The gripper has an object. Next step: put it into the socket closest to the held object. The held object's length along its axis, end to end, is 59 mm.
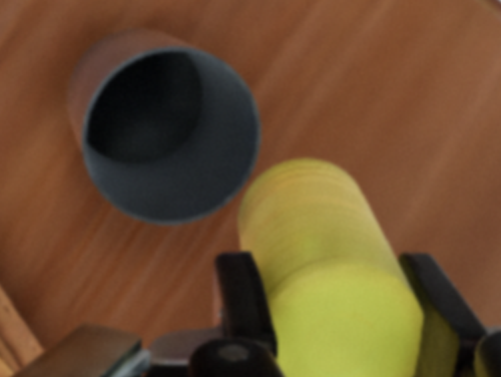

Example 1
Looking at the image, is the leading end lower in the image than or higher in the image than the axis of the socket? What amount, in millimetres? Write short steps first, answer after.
Leading end at (302, 220), socket at (173, 137)
Gap along the axis ≈ 21.4 mm
Pushed straight in, it lands at (275, 196)
Its miss has a component of 62.7 px down in the image
Scale that way ≈ 3.99 px/mm
Offset = 62.7 / 3.99 = 15.7 mm
Answer: 15.7 mm lower
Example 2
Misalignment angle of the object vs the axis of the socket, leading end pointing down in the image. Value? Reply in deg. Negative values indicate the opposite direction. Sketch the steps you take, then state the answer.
Leading end at (302, 220)
50 mm back along its center line: (334, 321)
If it were straight, that would be at (389, 297)
The difference has a component of 20.9 px down in the image
At about 5.22 px/mm, that's 20.9 / 5.22 = 4.0 mm
Its tail end leans asin(4.0 / 50) = 5° that way, so its leading end points up in the image
Answer: -5
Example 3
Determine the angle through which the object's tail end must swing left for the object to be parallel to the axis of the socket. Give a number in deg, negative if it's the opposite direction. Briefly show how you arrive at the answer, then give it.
Leading end at (302, 220)
50 mm back along its center line: (334, 321)
If it were straight, that would be at (389, 297)
The difference has a component of 51.3 px left
At about 5.23 px/mm, that's 51.3 / 5.23 = 9.8 mm
Its tail end leans asin(9.8 / 50) = 11° that way, so its leading end points right
Answer: -11
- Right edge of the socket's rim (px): (257, 134)
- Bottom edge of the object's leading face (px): (299, 279)
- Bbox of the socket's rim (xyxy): [86, 51, 255, 220]
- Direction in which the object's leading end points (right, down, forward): [0.04, -0.26, 0.96]
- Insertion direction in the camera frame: [-0.16, -0.18, 0.97]
